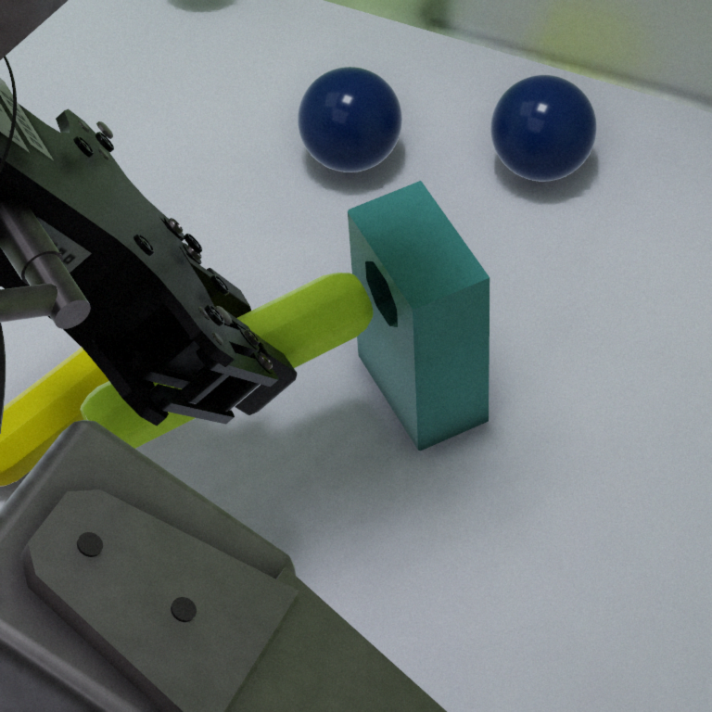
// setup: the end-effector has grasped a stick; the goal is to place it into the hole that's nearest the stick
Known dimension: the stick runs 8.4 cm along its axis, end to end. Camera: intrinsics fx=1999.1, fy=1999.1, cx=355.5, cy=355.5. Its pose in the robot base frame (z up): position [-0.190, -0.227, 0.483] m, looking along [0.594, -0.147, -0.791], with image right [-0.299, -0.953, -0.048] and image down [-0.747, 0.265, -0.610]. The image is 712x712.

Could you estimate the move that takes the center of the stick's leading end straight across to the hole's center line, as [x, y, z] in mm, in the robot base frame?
[-3.0, -0.5, 0.9]

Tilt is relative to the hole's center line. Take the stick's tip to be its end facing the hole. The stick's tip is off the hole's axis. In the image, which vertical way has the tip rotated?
Up

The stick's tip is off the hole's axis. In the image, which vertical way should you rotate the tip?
Down

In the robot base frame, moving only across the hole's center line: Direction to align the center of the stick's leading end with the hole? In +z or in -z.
+z

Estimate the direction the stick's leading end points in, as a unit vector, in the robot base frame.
[0.20, -0.98, 0.06]

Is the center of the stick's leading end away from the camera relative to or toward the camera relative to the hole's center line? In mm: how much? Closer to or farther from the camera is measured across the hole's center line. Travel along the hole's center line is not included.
Away, 2.6 mm

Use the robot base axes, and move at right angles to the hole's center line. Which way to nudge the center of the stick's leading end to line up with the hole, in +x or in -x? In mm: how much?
-x, 3.0 mm

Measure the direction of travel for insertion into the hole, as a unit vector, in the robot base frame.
[0.15, -0.99, 0.00]

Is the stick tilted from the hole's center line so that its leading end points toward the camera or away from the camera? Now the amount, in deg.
Toward, 1.0 degrees

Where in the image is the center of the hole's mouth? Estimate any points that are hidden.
[381, 294]

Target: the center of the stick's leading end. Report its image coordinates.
[361, 295]

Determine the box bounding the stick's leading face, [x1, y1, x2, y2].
[348, 270, 375, 319]

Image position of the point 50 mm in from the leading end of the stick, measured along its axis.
[203, 374]

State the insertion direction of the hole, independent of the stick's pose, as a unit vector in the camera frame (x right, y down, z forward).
[0.90, -0.38, 0.24]

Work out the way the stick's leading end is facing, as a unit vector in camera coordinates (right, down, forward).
[0.87, -0.44, 0.22]

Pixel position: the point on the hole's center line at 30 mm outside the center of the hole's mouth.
[284, 334]

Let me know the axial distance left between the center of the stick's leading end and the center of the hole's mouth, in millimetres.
4.6 mm

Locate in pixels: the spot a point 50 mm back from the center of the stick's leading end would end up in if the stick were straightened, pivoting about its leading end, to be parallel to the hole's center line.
[198, 362]

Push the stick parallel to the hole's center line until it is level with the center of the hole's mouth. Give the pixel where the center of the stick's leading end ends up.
[376, 288]
